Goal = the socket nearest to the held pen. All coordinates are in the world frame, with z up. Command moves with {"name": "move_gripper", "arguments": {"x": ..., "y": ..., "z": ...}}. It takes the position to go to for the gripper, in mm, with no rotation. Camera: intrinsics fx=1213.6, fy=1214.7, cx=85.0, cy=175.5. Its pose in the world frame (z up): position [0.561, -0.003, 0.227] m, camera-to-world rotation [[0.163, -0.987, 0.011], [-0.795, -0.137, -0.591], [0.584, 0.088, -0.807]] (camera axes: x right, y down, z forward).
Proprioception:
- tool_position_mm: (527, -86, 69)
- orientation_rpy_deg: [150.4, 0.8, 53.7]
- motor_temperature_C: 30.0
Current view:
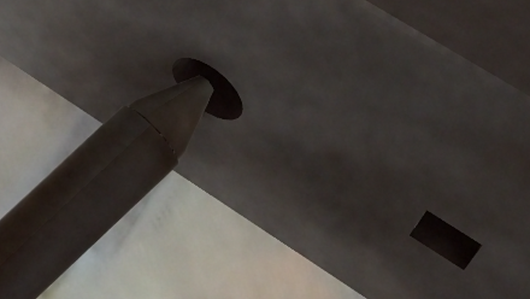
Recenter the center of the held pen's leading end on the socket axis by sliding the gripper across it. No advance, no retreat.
{"name": "move_gripper", "arguments": {"x": 525, "y": -89, "z": 65}}
